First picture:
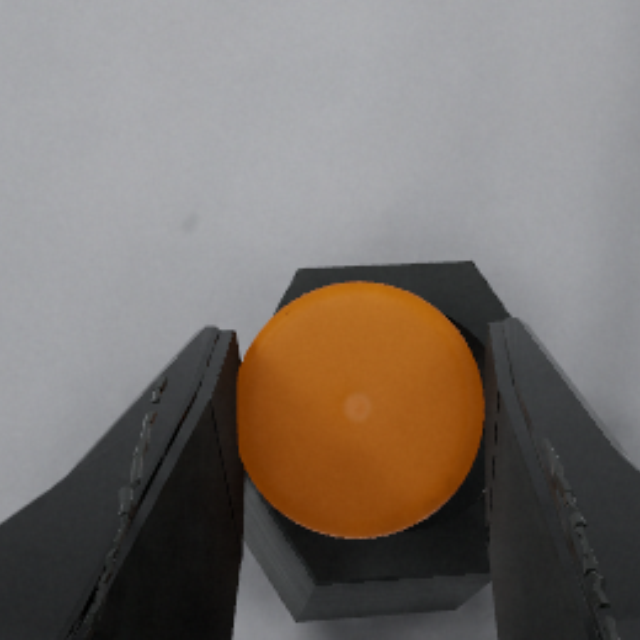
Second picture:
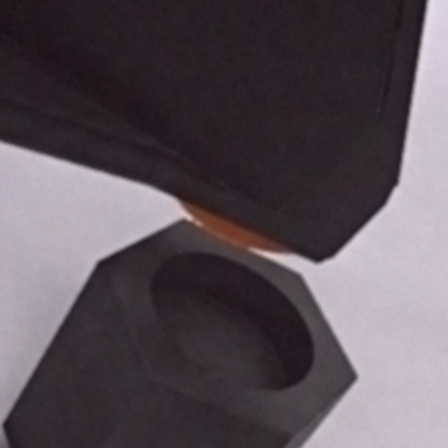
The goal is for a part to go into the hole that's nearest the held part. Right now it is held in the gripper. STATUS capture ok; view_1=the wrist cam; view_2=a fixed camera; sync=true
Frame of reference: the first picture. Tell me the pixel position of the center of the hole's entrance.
(398, 414)
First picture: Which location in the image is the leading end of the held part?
(363, 412)
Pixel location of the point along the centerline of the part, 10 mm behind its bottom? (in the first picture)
(357, 407)
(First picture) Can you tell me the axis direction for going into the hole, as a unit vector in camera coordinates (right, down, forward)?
[-0.14, 0.41, 0.90]
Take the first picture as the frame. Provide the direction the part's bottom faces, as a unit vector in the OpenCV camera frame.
[0.00, 0.24, 0.97]
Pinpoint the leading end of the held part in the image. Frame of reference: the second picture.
(259, 200)
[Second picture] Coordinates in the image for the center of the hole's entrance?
(234, 318)
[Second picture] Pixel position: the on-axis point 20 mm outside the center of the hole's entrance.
(319, 198)
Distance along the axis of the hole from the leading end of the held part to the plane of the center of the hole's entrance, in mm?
15 mm
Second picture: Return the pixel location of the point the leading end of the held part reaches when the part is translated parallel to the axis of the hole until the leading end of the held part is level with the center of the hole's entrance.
(201, 287)
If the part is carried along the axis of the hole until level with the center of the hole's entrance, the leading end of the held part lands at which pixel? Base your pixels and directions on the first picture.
(348, 445)
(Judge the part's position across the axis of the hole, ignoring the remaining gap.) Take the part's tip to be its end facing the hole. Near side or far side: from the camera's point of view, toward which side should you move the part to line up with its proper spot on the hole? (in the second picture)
Near side
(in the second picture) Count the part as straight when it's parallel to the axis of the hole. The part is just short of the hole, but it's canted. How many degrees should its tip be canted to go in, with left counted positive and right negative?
+13°
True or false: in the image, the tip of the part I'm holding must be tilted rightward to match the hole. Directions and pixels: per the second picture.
False
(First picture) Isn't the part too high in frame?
No
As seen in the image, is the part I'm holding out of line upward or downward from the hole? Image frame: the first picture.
downward
